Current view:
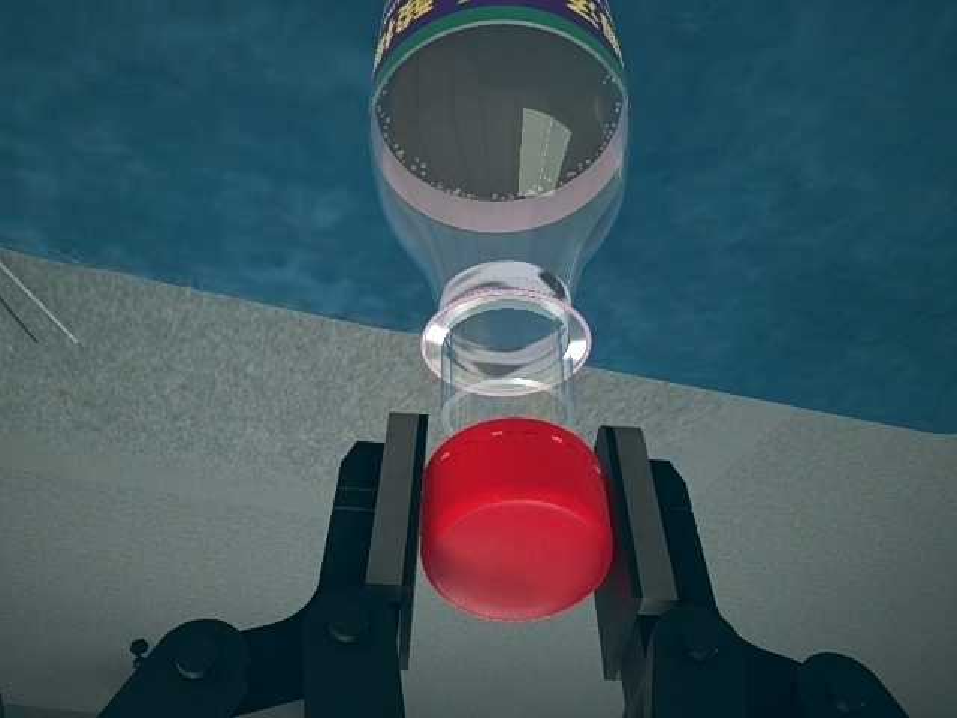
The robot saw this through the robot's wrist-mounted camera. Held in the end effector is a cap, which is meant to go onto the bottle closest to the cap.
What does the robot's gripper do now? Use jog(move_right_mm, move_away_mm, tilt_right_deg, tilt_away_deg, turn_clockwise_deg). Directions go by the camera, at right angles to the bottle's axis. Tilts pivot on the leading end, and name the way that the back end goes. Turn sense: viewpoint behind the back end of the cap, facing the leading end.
jog(-0.3, 3.1, -2, 18, 0)
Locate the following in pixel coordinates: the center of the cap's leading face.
(512, 487)
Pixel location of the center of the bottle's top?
(508, 418)
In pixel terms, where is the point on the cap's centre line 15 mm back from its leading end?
(516, 554)
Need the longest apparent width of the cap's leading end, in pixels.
181 px
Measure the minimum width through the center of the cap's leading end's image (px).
133 px
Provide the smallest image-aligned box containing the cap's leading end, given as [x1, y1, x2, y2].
[422, 417, 602, 550]
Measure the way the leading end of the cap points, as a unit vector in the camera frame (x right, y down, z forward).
[-0.02, -0.57, 0.82]
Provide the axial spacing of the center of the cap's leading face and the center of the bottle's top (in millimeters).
16 mm
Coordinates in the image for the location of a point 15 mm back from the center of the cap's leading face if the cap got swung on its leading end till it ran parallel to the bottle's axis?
(514, 571)
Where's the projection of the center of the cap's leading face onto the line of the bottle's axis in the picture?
(510, 496)
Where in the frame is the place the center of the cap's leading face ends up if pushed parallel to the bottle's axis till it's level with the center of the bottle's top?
(509, 409)
